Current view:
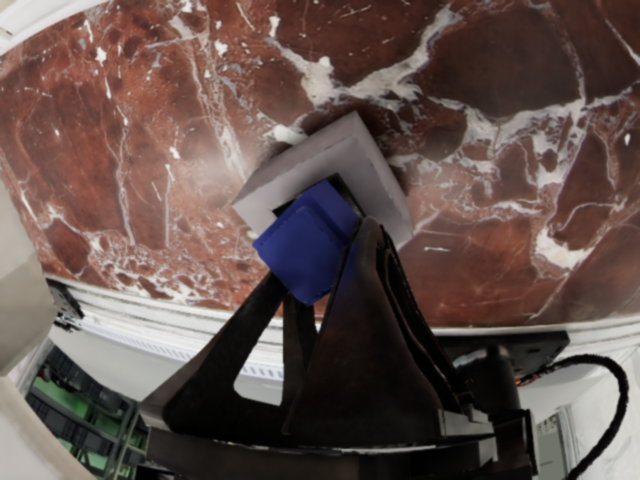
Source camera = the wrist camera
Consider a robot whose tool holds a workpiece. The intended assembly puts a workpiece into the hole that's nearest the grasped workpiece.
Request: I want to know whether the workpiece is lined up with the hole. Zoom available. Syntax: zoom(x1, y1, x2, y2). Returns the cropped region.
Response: zoom(240, 110, 430, 300)
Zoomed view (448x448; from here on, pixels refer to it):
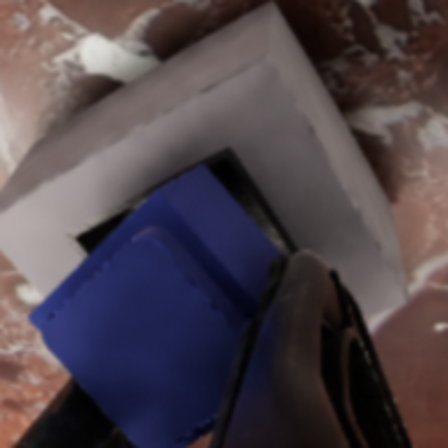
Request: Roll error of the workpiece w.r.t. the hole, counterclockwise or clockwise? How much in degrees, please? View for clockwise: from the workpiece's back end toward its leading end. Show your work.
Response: Across its leading end, its midline runs from (138, 222) to (261, 363)
Matched to the hole, that would run from (155, 210) to (242, 373)
So it's rolled about 15° counterclockwise
Answer: Counterclockwise, 15 degrees
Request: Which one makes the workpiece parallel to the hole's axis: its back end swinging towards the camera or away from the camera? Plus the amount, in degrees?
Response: Away, 14 degrees
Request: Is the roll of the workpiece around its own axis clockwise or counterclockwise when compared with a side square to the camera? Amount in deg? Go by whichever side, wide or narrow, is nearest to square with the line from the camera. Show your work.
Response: Across its leading end, its midline runs from (138, 222) to (261, 363)
Square to the camera, that would run from (130, 231) to (270, 356)
So it's rolled about 8° clockwise
Answer: Clockwise, 8 degrees
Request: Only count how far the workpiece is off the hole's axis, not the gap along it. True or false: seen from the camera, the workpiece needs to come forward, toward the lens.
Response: False
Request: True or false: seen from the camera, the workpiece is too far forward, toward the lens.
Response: True
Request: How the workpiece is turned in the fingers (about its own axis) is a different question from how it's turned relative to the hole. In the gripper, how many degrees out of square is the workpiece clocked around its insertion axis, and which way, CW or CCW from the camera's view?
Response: 13° CCW
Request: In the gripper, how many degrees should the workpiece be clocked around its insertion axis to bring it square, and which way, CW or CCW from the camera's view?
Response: 13° CW
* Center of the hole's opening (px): (197, 267)
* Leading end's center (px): (200, 293)
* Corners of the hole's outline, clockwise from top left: (74, 237), (226, 157), (319, 297), (174, 355)
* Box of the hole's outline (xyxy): [74, 157, 319, 355]
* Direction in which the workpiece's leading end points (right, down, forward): [0.34, -0.37, 0.86]
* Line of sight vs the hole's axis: 37 degrees
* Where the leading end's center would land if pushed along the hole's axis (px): (207, 257)
